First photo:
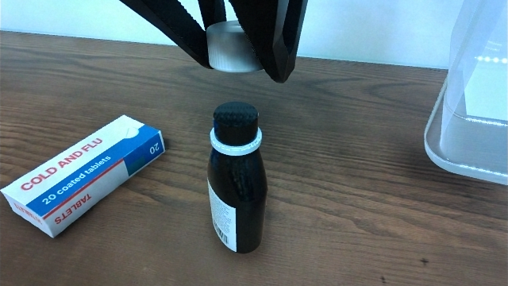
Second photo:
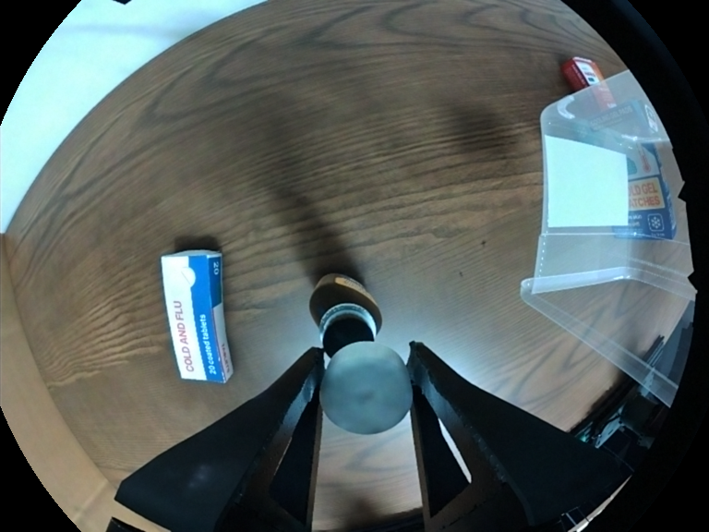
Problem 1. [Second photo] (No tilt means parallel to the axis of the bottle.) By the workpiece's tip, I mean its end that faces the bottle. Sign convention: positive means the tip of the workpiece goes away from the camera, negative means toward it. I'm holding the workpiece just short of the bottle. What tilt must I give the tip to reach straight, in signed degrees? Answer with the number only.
-4

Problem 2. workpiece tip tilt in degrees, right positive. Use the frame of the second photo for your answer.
6

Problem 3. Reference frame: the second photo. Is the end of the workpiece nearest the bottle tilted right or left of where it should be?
right

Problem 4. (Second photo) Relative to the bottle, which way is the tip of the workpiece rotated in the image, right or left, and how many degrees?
Right, 6 degrees

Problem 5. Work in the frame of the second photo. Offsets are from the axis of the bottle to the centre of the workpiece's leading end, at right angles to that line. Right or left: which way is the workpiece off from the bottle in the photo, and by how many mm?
Right, 5.2 mm

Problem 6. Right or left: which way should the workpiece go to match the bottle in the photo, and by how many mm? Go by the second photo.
Left, 5.2 mm

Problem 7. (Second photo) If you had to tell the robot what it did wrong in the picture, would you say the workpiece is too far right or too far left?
I'd say it's too far right.

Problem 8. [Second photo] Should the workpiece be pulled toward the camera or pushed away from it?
pulled

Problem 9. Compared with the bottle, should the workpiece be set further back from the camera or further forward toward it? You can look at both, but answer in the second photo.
Further forward

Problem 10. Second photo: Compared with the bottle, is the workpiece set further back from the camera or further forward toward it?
Further back
